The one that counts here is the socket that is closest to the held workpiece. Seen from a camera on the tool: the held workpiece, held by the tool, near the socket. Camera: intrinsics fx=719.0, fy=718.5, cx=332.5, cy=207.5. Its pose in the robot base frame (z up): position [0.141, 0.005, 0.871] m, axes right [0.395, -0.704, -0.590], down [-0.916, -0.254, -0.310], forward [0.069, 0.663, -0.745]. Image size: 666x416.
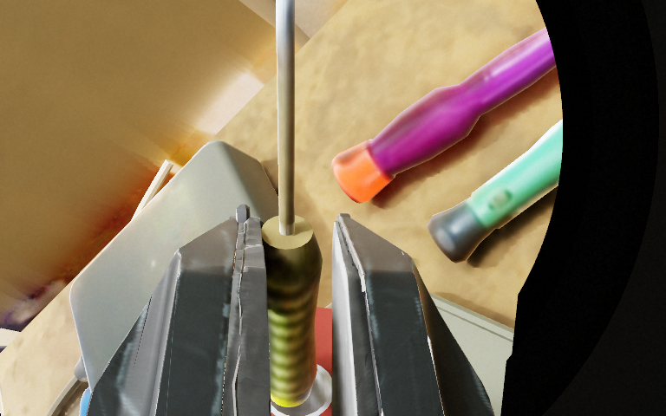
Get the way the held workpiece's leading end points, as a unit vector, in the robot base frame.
[-0.67, 0.25, -0.70]
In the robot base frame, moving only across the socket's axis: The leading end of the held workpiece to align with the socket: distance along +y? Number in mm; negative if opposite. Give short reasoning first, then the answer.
Move right ≈ 1.7 mm, along [0.45, -0.64, -0.62]
Move farther from the camera ≈ 0.1 mm, along [0.61, 0.73, -0.31]
y: 1.7 × -0.64 + 0.1 × 0.73 = -1.0 mm
Answer: -1.0
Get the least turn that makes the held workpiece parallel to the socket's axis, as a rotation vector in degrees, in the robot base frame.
[-1, -1, 1]
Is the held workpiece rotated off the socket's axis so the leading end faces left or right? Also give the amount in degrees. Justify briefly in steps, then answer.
Leading end at (289, 389)
50 mm back along its center line: (286, 181)
If it were straight, that would be at (275, 181)
The difference has a component of 10.8 px right
At about 6.93 px/mm, that's 10.8 / 6.93 = 1.6 mm
Its rear end leans asin(1.6 / 50) = 2° that way, so its leading end points left
Answer: left, 2°
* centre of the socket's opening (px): (298, 389)
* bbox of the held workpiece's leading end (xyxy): [266, 370, 311, 408]
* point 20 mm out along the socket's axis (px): (294, 320)
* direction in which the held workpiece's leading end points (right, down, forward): [-0.03, 0.76, 0.65]
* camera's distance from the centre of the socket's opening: 14.1 cm
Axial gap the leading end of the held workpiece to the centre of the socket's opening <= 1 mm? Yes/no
yes
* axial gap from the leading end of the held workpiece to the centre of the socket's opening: 0.5 mm
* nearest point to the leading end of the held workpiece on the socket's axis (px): (298, 388)
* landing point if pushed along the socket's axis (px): (289, 390)
